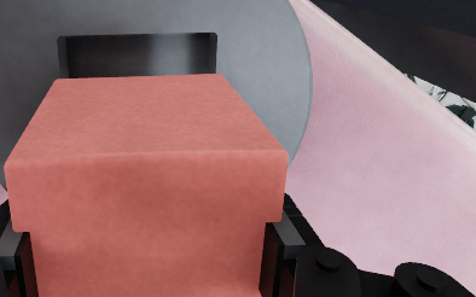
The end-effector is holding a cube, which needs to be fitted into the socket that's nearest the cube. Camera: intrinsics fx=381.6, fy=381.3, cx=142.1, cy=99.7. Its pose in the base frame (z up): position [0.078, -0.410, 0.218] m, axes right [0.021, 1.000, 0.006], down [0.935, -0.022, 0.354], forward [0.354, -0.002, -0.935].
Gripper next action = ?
Move the cube 0.9 cm toward the viewer. Then guide it straight in.
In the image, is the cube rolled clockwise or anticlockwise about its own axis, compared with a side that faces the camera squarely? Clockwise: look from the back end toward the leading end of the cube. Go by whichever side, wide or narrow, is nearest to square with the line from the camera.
clockwise
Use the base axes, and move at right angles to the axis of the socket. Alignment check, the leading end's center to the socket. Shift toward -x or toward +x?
-x
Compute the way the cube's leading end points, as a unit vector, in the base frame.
[0.02, -0.03, -1.00]
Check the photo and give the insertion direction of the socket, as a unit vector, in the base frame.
[0.00, 0.00, -1.00]
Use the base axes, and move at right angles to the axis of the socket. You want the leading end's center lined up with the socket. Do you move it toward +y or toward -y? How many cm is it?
0.1 cm -y
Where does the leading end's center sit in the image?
[140, 152]
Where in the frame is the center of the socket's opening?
[138, 110]
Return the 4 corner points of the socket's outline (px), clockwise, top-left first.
[55, 35], [217, 32], [210, 174], [70, 177]
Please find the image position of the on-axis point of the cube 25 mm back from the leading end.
[142, 182]
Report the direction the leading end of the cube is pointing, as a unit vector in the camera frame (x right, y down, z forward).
[-0.04, -0.34, 0.94]
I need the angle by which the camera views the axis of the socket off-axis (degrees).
22
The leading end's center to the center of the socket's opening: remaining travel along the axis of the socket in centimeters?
2.7 cm
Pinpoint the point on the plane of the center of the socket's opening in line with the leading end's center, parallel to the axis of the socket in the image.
[140, 126]
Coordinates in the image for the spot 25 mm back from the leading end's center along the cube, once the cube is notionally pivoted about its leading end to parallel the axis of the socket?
[140, 183]
